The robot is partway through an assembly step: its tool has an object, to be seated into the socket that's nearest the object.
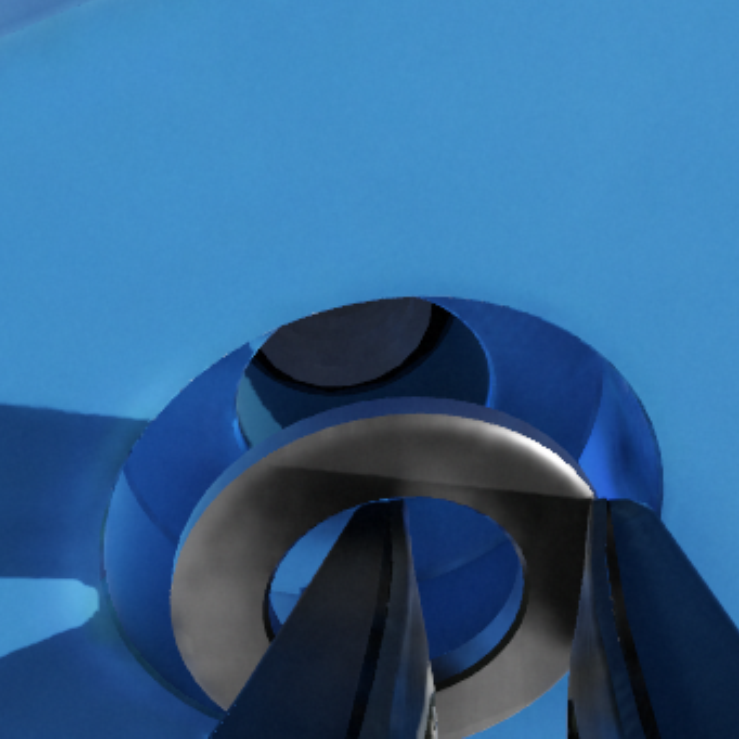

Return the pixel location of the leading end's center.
(394, 571)

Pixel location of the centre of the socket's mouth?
(393, 536)

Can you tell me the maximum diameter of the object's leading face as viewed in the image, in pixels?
438 px

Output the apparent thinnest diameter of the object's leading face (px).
331 px

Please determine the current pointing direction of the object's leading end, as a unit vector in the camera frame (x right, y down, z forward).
[-0.15, -0.39, 0.91]

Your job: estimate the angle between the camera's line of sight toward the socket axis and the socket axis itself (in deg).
43.7 degrees

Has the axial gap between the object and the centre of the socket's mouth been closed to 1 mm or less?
no

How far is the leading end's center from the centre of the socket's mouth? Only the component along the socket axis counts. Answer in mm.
4 mm

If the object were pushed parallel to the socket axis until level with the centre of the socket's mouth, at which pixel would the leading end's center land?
(387, 532)

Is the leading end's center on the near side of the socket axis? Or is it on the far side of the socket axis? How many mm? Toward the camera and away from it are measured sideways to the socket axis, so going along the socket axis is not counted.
0 mm

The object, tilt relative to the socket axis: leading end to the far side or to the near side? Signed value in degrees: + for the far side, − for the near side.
0.6

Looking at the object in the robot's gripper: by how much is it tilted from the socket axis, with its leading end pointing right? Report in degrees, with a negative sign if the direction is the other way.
3.2

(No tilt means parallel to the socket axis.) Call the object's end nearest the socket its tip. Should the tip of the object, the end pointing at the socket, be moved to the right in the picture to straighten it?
No
